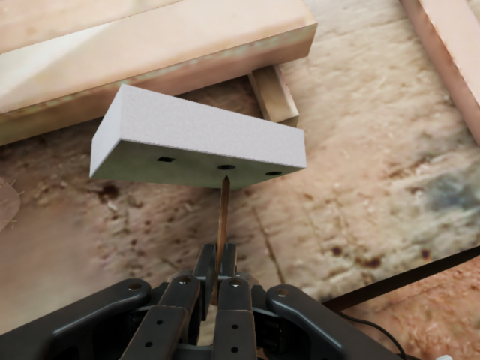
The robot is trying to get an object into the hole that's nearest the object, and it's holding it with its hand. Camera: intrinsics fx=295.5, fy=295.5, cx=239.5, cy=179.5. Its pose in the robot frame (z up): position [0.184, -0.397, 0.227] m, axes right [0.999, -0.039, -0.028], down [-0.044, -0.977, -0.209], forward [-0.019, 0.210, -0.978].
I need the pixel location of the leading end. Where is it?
(226, 174)
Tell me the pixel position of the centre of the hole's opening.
(226, 167)
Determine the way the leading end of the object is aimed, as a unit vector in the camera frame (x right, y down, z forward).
[0.07, -0.99, 0.09]
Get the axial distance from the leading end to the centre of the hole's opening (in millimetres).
2.7 mm
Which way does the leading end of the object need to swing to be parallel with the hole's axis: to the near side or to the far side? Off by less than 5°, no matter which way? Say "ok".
Far side
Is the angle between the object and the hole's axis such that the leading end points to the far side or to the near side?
Near side
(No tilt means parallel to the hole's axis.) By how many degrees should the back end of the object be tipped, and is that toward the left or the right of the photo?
6°, toward the right.
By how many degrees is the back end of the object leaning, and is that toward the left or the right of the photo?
6°, toward the left.
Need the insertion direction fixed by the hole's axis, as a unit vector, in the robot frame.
[0.00, 1.00, 0.00]
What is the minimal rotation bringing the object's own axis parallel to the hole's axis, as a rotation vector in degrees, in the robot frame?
[-7, 0, 6]
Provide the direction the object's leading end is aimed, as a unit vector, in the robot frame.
[0.11, 0.99, 0.12]
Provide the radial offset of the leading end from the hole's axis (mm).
5.8 mm
